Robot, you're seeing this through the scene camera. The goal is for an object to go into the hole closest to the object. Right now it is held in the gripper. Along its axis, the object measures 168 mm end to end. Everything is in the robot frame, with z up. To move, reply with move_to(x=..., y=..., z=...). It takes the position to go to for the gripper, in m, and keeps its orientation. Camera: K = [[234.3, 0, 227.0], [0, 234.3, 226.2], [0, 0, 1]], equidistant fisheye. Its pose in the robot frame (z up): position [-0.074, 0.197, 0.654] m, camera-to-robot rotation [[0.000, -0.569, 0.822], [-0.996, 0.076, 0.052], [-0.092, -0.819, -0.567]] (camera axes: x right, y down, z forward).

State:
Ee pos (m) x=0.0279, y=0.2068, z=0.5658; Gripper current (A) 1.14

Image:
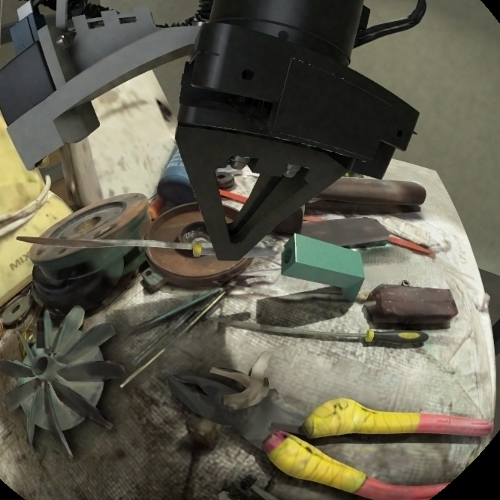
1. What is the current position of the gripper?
x=0.0279, y=0.2068, z=0.5658
